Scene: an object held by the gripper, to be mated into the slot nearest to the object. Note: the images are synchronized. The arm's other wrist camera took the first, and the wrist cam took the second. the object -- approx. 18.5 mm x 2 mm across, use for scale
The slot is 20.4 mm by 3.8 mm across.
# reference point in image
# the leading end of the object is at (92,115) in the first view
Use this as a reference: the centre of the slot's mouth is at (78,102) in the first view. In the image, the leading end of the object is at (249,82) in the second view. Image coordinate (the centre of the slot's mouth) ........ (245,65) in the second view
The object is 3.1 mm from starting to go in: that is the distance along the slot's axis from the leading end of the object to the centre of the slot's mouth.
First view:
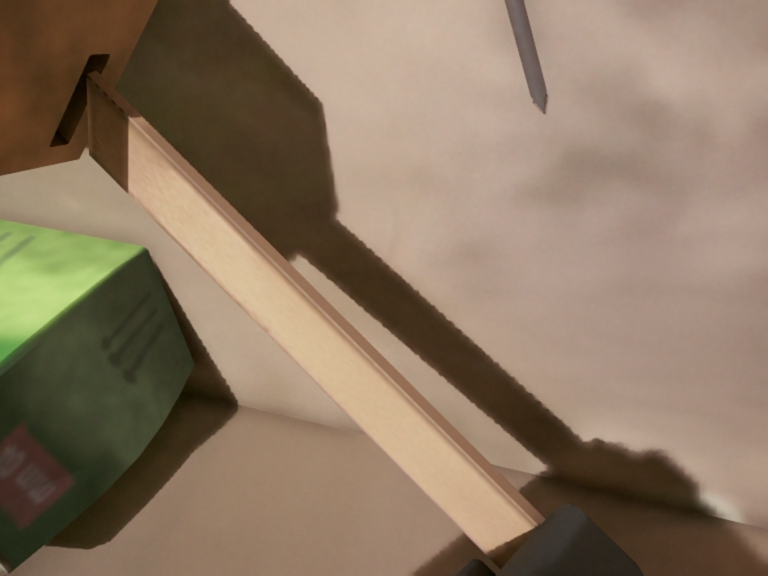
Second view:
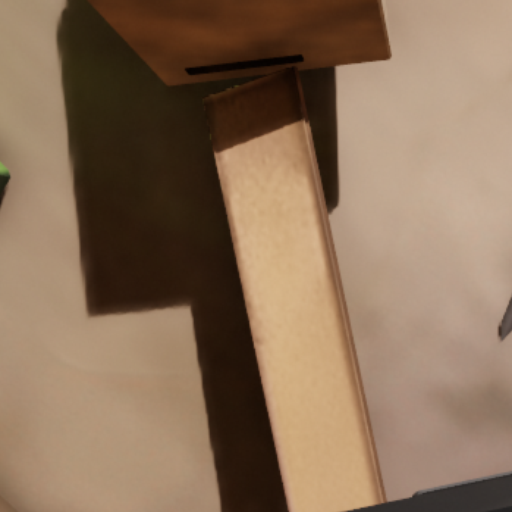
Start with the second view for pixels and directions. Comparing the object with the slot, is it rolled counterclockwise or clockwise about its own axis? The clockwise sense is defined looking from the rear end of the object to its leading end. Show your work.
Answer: Across its leading end, its midline runs from (204,98) to (295,66)
Matched to the slot, that would run from (197,93) to (301,71)
So it's rolled about 20° counterclockwise
=> Counterclockwise
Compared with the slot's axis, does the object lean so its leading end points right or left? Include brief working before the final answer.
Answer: Leading end at (249,82)
50 mm back along its center line: (308,367)
If it were straight, that would be at (283,371)
The difference has a component of 24.9 px right
At about 5.8 px/mm, that's 24.9 / 5.8 = 4.3 mm
Its rear end leans asin(4.3 / 50) = 5° that way, so its leading end points left
=> Left
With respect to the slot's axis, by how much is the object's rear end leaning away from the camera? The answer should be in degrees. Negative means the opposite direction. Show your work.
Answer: If it were straight, the object would be seen about 72° from end-on
It's seen about 71° from end-on
Its rear end leans 72 - 71 = 1° closer to the camera, so its leading end points farther from the camera
=> -1
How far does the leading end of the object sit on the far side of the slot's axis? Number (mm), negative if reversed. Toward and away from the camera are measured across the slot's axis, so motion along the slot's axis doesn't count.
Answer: 0.0
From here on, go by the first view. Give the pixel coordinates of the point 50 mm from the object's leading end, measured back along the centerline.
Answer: (310,334)
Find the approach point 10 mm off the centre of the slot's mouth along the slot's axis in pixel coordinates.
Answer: (119,149)
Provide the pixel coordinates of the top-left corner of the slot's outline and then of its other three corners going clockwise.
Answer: (90,54), (111,53), (68,144), (48,147)
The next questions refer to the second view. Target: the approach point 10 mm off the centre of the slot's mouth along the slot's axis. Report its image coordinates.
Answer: (251,123)
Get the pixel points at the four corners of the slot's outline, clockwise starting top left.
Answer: (183,68), (301,54), (305,61), (189,75)
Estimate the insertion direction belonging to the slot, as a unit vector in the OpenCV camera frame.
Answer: [-0.11, -0.99, -0.03]
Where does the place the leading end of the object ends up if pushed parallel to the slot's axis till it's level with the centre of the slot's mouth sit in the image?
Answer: (247,65)
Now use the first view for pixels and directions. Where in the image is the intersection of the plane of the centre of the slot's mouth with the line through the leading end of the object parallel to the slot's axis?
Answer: (79,101)
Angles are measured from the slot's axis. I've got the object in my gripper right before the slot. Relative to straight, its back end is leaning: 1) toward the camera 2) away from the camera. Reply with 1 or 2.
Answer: 1
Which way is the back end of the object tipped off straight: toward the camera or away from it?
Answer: The back end is tipped toward the camera.
